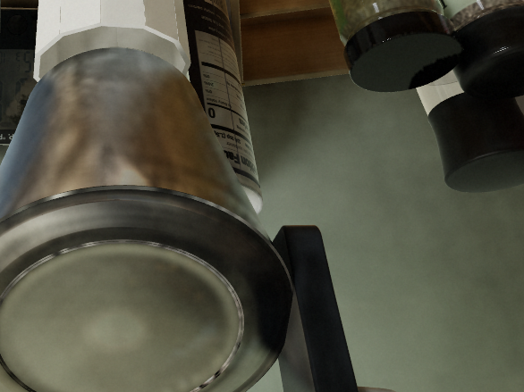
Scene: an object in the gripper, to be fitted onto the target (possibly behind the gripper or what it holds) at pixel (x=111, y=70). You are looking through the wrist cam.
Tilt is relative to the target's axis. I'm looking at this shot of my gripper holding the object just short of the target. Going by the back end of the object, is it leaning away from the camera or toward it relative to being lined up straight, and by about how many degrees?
Toward the camera, 25°
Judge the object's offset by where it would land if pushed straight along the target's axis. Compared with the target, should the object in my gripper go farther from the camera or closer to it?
It should go closer to the camera.
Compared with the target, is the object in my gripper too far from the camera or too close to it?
It's too far from the camera.
